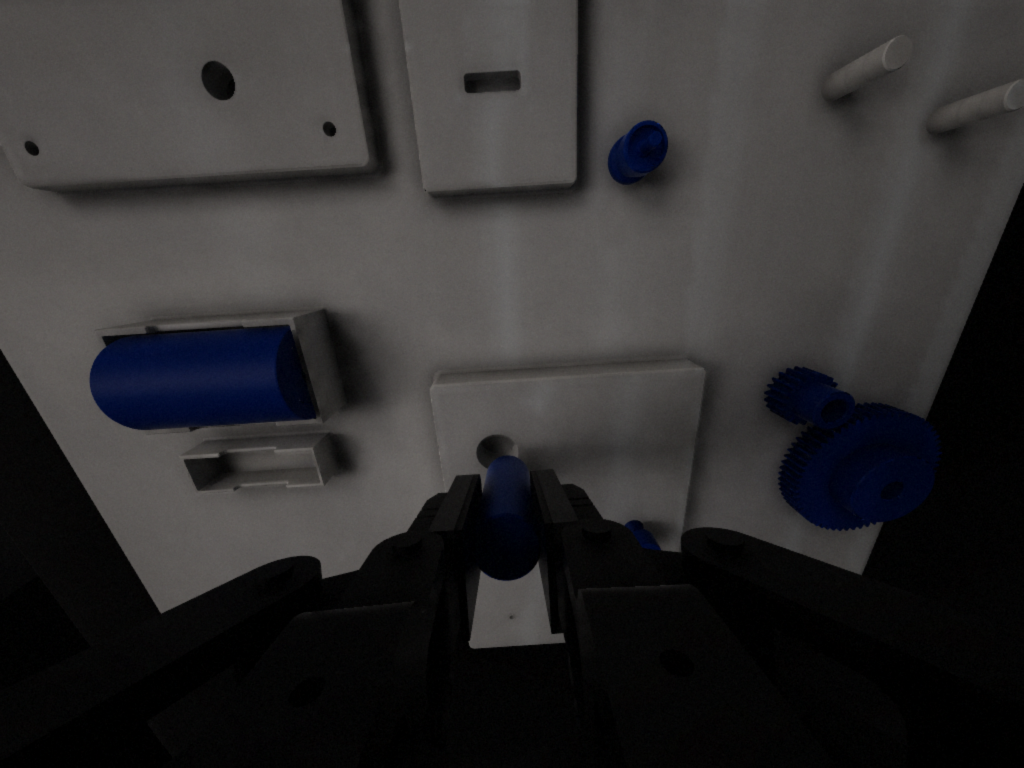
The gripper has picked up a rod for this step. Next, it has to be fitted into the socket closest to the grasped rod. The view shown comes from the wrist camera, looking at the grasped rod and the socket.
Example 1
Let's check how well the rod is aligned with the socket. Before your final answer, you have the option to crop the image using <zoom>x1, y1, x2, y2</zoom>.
<zoom>370, 340, 690, 660</zoom>
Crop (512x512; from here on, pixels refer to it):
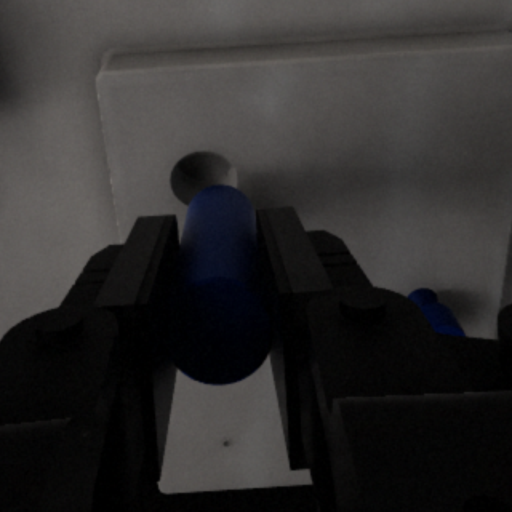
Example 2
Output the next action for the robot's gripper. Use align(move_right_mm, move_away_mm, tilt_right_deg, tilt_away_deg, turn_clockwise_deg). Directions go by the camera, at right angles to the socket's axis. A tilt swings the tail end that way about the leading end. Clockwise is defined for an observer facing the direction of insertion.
align(-4.1, -2.5, 1, 17, 0)
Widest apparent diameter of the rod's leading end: 69 px
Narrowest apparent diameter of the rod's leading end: 67 px
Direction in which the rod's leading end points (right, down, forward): [-0.01, -0.06, 1.00]
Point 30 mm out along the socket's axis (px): [201, 261]
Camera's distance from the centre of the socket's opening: 13.9 cm
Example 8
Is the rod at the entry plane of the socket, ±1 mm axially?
No
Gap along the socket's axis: 11.9 mm
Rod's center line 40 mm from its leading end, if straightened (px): [223, 364]
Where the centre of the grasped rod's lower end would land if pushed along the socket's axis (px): [220, 189]
